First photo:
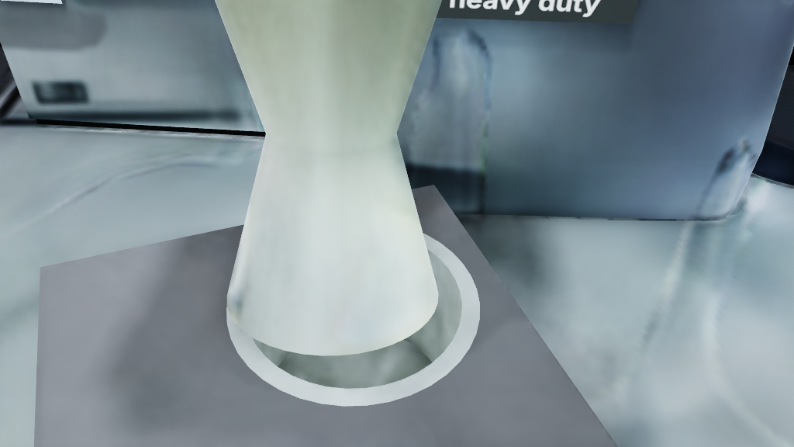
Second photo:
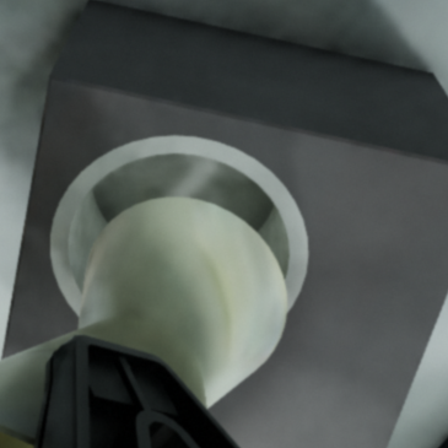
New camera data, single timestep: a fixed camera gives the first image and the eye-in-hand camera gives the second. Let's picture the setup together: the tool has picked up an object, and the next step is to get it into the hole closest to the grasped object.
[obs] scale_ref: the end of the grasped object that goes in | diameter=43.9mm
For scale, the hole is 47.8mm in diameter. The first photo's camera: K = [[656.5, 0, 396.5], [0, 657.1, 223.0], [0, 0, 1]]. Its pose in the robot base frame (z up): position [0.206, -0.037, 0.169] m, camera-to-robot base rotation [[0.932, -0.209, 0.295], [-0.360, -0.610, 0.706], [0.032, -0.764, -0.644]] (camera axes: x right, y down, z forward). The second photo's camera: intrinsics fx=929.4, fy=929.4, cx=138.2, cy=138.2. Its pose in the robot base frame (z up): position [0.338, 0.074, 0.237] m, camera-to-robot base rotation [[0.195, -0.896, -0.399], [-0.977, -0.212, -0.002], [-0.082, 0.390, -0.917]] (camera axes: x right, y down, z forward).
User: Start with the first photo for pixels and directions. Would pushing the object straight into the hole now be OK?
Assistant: Not yet. Tilt the object's rear end 14° to the near side, pivoting on its leading end. Move the object 4.4 mm right and 4.1 mm to the far side. Then guide it straight in.
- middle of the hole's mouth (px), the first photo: (354, 298)
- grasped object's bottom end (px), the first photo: (334, 290)
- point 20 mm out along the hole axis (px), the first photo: (353, 230)
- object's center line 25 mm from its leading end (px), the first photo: (332, 180)
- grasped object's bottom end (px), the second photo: (183, 295)
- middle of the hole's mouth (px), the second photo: (177, 254)
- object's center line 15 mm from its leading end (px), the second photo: (165, 327)
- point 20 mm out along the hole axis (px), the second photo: (173, 305)
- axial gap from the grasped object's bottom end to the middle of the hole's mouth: 7.1 mm
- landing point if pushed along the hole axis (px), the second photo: (184, 277)
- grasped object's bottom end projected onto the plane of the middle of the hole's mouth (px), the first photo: (335, 313)
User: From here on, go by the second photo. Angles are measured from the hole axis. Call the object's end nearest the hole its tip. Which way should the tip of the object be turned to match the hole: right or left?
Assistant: Left
